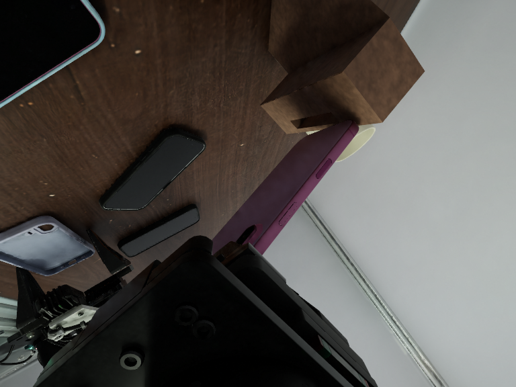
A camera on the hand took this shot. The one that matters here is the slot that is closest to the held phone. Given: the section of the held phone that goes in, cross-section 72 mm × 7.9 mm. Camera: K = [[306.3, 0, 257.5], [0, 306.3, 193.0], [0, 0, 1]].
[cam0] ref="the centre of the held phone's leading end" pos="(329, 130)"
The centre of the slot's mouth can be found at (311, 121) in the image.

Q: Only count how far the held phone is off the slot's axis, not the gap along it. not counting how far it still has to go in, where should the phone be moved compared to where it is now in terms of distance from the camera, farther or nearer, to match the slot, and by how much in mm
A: farther, 23 mm
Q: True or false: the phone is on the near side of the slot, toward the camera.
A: True
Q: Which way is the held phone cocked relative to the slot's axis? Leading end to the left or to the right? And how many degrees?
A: 0°
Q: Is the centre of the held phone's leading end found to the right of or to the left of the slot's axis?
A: Right
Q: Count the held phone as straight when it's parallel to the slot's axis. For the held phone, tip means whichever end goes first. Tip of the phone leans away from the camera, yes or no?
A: Yes
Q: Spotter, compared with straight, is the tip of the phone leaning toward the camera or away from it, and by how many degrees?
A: Away from the camera, 14°
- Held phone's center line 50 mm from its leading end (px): (294, 172)
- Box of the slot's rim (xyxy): [289, 112, 340, 128]
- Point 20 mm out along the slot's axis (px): (297, 138)
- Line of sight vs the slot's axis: 67°
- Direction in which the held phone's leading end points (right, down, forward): [0.61, -0.71, 0.36]
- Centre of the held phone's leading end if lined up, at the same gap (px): (307, 126)
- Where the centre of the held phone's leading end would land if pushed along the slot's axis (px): (334, 125)
